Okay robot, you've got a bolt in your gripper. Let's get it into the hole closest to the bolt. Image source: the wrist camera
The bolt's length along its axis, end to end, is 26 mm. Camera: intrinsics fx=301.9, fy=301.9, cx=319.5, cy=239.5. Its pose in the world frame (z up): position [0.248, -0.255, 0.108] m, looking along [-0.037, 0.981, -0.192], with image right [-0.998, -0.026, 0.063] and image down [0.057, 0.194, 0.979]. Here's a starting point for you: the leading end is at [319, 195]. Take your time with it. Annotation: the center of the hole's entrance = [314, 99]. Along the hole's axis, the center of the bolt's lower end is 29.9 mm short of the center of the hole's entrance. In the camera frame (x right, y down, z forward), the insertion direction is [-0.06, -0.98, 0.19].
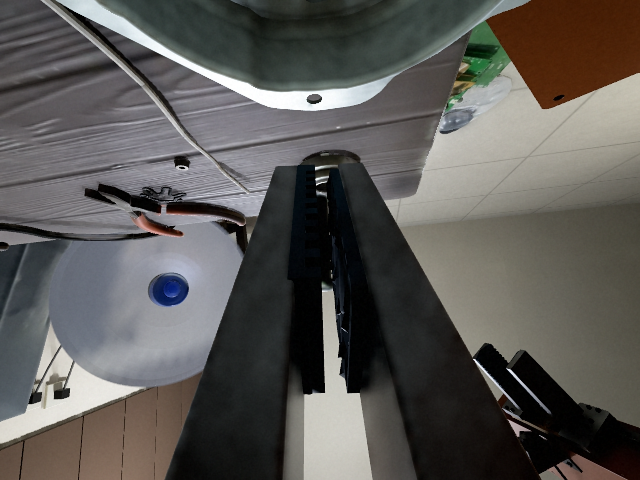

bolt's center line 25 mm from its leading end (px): [323, 286]
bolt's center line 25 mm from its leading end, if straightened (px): [325, 287]
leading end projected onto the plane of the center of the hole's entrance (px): [313, 98]

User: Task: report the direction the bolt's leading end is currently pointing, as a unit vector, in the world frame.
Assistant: [-0.02, 0.06, -1.00]

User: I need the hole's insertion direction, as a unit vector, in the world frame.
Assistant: [0.00, 0.00, -1.00]

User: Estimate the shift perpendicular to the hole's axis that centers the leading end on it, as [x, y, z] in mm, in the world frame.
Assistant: [-0.3, 0.1, 0.0]

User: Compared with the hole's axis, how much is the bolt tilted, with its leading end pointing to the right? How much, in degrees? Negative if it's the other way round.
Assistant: +1

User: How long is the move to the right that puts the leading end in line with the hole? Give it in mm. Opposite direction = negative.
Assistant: +0.3
